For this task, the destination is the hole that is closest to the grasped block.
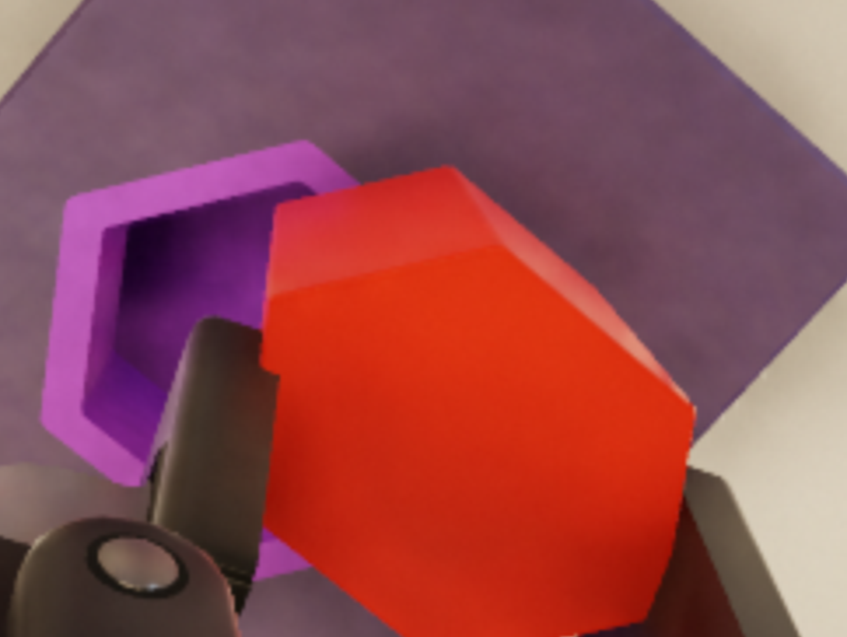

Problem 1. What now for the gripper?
Move the grasped block 0.017 m to the left and 0.004 m further from the camera. Then push it straight in.
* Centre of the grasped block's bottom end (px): [427, 328]
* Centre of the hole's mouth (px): [274, 367]
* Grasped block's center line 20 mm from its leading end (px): [445, 386]
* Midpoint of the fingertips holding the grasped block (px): [429, 493]
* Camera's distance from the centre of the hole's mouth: 15.7 cm
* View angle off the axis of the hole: 18 degrees
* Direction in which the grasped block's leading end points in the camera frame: [-0.04, -0.17, 0.98]
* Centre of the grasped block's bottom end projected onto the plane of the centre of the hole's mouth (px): [425, 322]
